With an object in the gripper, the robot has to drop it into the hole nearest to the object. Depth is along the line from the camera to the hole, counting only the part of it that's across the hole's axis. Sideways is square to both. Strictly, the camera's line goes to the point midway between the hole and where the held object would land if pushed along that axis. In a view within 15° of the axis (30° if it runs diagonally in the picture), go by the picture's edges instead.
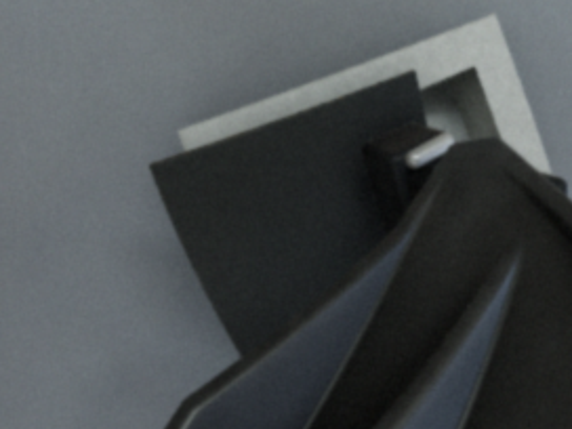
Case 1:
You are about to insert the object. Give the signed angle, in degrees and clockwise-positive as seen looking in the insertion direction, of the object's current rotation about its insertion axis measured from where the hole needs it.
+2°

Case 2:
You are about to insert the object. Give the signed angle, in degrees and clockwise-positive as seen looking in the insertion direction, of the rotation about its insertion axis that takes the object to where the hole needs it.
-2°

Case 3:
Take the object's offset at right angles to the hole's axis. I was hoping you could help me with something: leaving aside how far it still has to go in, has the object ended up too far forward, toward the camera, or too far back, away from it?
forward

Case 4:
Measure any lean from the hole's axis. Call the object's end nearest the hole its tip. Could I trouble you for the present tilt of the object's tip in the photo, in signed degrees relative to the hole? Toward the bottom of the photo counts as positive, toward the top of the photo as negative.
-3°

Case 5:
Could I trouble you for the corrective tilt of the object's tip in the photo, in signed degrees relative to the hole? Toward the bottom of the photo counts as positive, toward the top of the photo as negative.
+3°

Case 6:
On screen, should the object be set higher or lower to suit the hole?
higher

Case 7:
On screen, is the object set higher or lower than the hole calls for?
lower

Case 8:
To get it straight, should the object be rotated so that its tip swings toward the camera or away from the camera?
Away from the camera

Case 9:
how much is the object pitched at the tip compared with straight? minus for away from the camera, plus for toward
+15°
